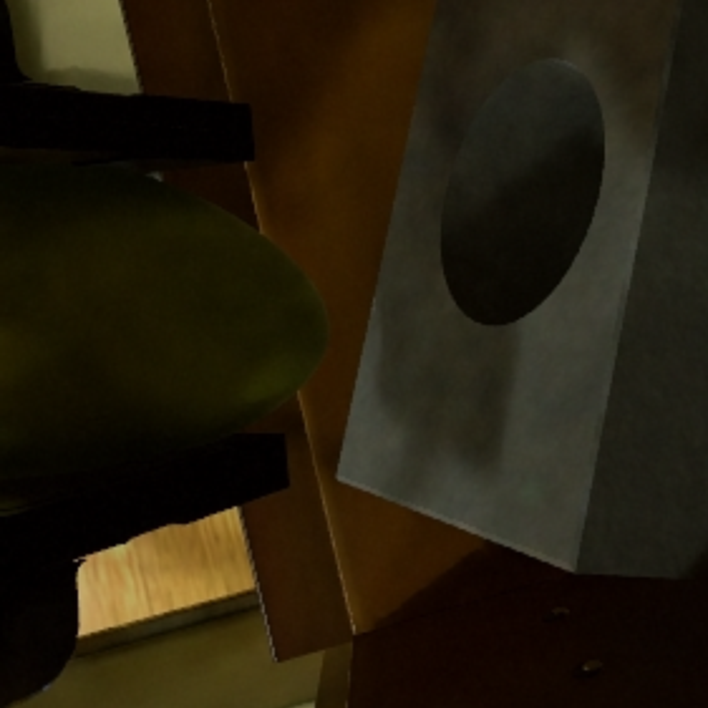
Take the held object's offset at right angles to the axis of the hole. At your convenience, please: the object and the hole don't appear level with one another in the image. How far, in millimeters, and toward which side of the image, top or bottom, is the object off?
Toward the bottom, 25.4 mm
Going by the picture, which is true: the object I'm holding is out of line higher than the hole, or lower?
lower
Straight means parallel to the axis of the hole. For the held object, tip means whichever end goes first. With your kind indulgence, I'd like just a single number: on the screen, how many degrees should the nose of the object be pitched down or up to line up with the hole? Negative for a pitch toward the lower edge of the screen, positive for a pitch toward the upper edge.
-8°
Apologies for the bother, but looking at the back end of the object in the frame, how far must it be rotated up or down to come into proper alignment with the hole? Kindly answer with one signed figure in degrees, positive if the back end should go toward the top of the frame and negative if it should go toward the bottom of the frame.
+8°
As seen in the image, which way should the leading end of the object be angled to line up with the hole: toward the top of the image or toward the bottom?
bottom
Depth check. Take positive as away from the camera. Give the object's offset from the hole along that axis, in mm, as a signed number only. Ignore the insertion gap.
+6.8
